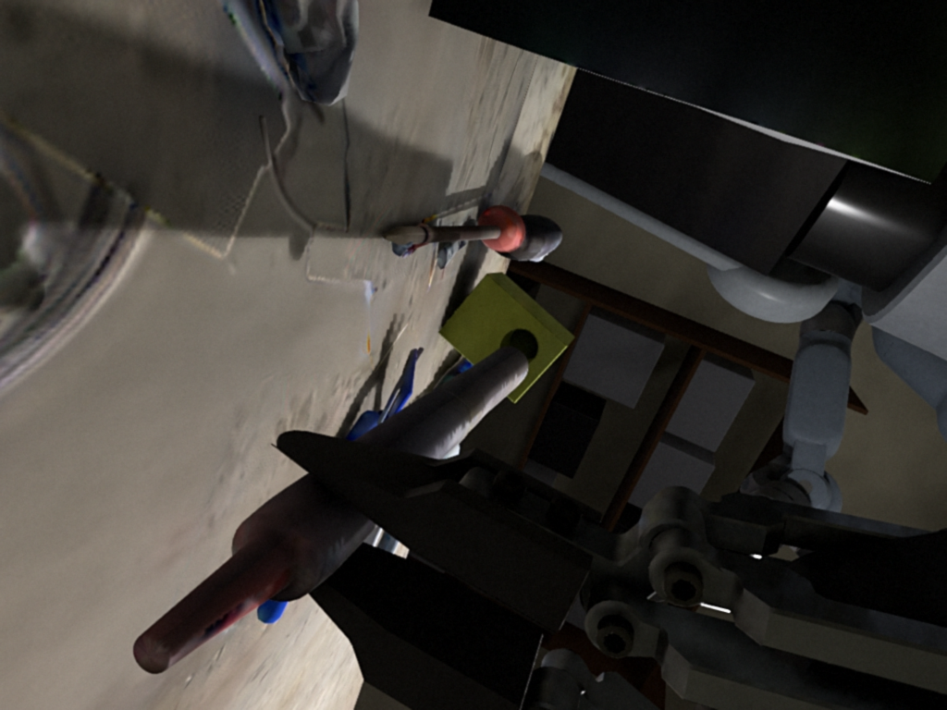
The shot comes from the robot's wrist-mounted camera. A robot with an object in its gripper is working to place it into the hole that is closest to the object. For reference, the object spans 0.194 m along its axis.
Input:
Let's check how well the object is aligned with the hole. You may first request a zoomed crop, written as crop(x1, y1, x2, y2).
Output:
crop(450, 300, 580, 430)
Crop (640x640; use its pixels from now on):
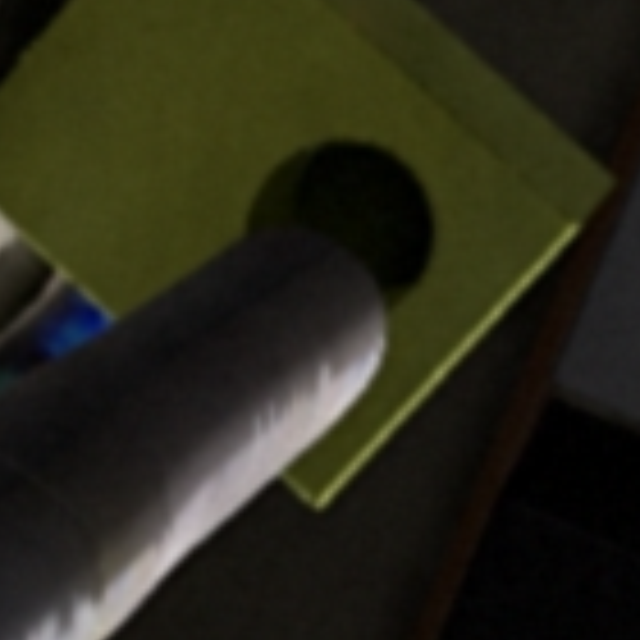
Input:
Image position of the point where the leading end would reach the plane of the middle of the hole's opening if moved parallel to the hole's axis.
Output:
(382, 246)
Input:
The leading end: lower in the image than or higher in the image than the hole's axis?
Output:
lower
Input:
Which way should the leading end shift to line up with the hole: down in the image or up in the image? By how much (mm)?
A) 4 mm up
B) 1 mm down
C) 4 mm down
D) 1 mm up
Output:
D
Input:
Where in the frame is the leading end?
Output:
(284, 325)
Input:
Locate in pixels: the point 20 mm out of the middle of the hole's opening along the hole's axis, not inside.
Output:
(296, 262)
